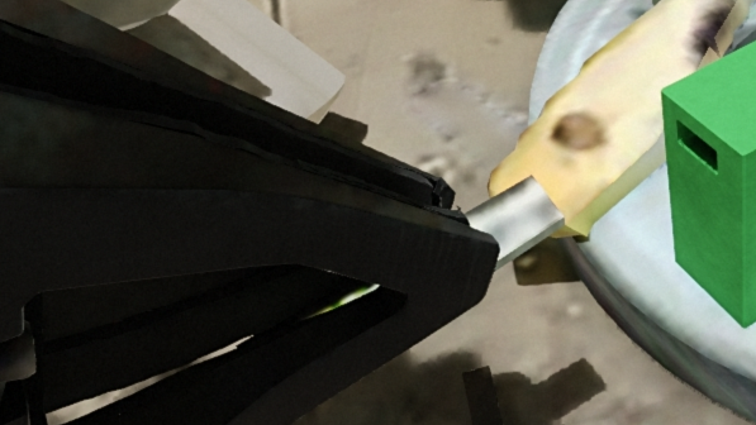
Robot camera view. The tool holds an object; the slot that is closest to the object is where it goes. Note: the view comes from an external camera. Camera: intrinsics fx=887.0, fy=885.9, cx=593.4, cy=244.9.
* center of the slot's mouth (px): [696, 146]
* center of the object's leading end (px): [548, 199]
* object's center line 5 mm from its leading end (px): [523, 215]
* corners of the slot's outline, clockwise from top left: [676, 118], [717, 151], [717, 176], [678, 142]
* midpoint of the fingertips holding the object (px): [453, 239]
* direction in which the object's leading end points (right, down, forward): [0.82, -0.53, 0.21]
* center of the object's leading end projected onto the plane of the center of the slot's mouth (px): [697, 121]
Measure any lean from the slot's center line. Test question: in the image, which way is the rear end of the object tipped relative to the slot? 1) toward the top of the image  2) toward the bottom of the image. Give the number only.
2
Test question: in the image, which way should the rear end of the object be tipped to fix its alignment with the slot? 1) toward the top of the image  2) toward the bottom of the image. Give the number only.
1
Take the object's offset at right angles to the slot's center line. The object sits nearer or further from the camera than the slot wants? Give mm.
Nearer, 5.0 mm.
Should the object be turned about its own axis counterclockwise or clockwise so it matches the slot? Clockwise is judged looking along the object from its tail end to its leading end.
counterclockwise
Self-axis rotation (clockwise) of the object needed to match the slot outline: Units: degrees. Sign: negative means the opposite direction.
-20
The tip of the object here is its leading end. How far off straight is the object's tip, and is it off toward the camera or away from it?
4°, toward the camera
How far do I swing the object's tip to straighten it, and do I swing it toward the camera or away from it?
4°, away from the camera
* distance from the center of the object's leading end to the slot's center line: 6.4 mm
